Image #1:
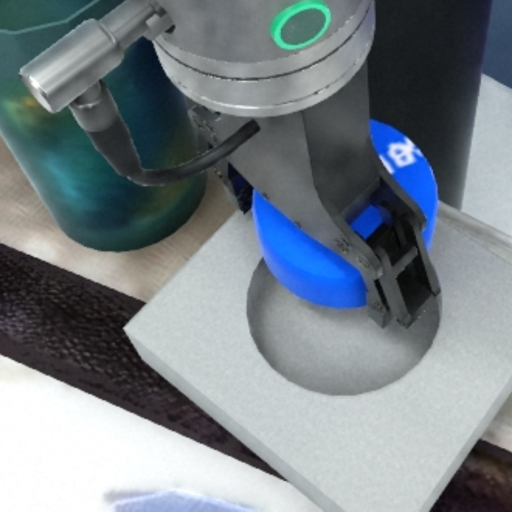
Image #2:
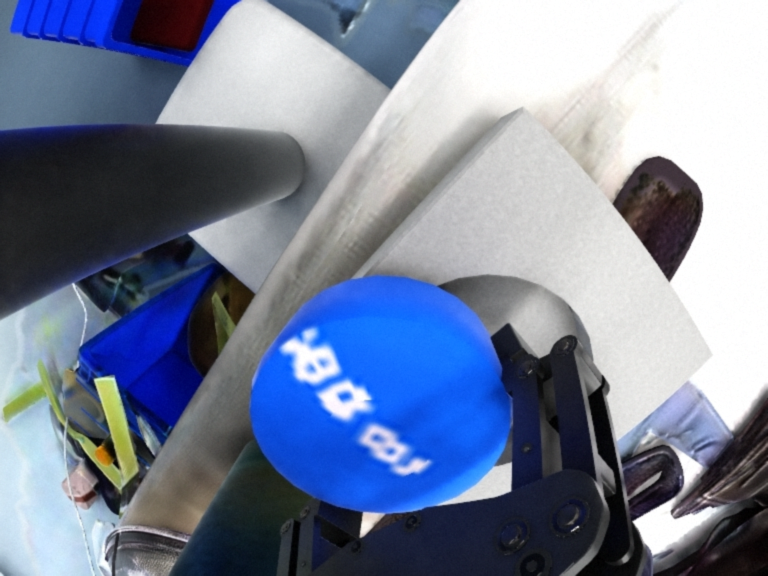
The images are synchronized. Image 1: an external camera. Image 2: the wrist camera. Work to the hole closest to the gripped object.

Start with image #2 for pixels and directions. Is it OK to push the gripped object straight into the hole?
Not yet. Tilt the gripped object's back end 4 degrees to the left, pivoting on its leading end. Move the gripped object 32.2 mm to the right and 3.6 mm further from the camera. Then push it straight in.
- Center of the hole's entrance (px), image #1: (344, 299)
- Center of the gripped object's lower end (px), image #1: (345, 224)
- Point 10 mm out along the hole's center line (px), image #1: (343, 288)
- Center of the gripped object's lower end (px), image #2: (385, 382)
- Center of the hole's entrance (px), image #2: (482, 386)
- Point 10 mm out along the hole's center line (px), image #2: (485, 404)
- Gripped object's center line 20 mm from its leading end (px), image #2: (381, 421)
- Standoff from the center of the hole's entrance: 3.6 mm
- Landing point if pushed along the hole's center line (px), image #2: (386, 376)
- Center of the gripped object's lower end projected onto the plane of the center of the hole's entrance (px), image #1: (345, 228)
